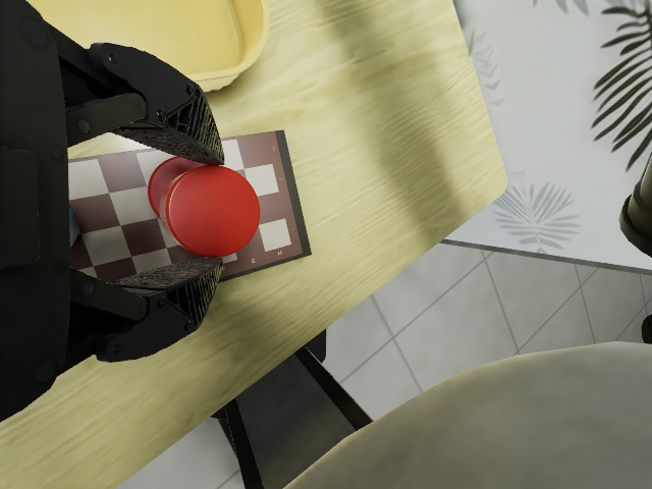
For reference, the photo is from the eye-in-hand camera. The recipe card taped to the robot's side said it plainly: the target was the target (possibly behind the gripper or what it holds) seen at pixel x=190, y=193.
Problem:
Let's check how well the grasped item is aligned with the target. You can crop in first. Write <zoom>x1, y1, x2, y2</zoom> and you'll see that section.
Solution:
<zoom>70, 110, 260, 300</zoom>
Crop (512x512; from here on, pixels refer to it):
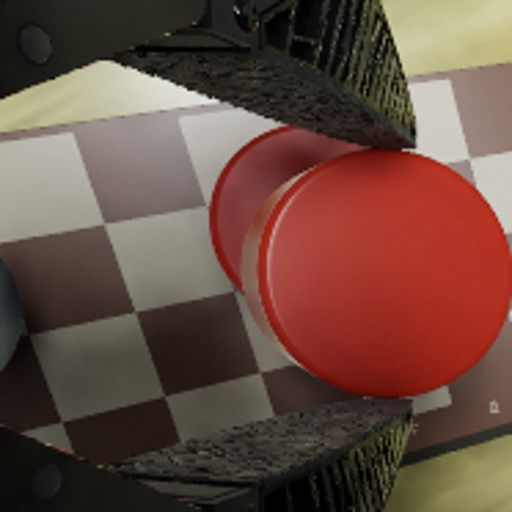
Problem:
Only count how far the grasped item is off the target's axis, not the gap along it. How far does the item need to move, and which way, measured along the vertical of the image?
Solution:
12.1 mm toward the top
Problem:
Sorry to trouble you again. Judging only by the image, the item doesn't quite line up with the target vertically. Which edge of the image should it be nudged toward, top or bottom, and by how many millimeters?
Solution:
Top, 12.1 mm
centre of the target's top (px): [324, 226]
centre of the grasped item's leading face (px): [359, 273]
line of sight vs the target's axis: 2.8°
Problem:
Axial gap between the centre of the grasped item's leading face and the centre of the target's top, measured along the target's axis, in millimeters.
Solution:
Hard to tell from nearly end-on: about 13 to 39 mm. A look from the side would settle it.
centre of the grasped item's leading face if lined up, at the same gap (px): [327, 224]
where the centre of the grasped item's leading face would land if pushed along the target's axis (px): [354, 271]
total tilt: 7.7°
